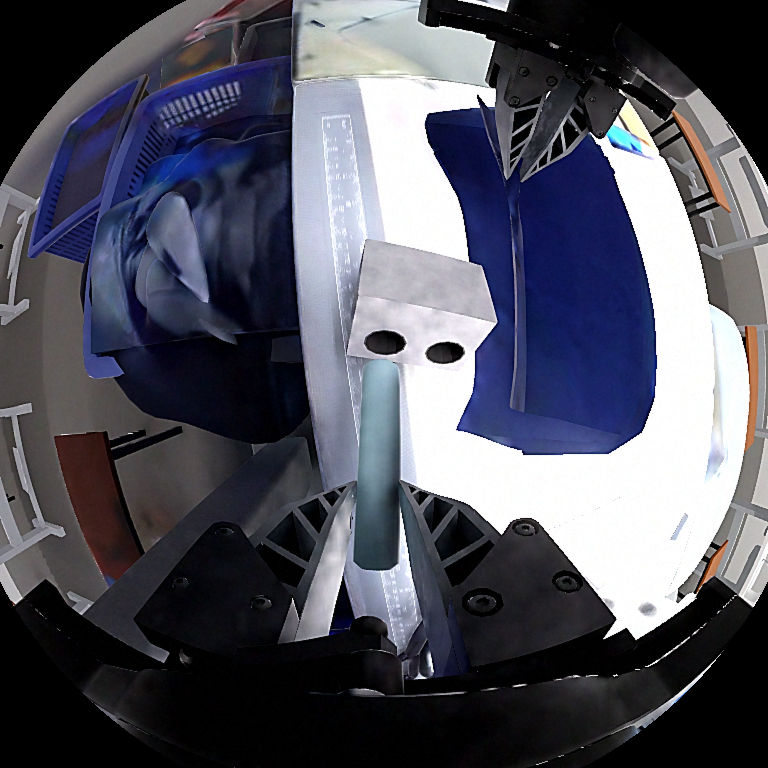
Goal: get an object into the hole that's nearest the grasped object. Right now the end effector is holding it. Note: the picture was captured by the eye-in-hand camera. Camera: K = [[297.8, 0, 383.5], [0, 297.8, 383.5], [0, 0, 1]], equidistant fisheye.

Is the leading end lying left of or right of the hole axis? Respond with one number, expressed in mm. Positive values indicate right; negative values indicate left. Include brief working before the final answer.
Leading end at [381, 365], hole at [385, 343]
Gap along the axis ≈ 12.2 mm
Pushed straight in, it lands at [382, 345]
Its miss has a component of 3.0 px left
Scale that way ≈ 1.97 px/mm
Offset = 3.0 / 1.97 = 1.5 mm
So: -1.5
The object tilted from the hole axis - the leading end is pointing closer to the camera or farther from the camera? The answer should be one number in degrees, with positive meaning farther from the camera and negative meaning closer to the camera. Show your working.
If it were straight, the object would be seen about 57° from end-on
It's seen about 57° from end-on
Its rear end leans 57 - 57 = 0°
So: 0
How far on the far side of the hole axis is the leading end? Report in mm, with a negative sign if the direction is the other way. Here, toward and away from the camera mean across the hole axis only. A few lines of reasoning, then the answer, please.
Leading end at [381, 365], hole at [385, 343]
Gap along the axis ≈ 12.2 mm
Pushed straight in, it lands at [382, 345]
Its miss has a component of 1.9 px farther from the camera
Scale that way ≈ 1.18 px/mm
Offset = 1.9 / 1.18 = 1.6 mm
So: +1.6
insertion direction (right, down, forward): [0.03, -0.87, 0.49]
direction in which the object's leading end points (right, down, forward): [0.02, -0.87, 0.50]
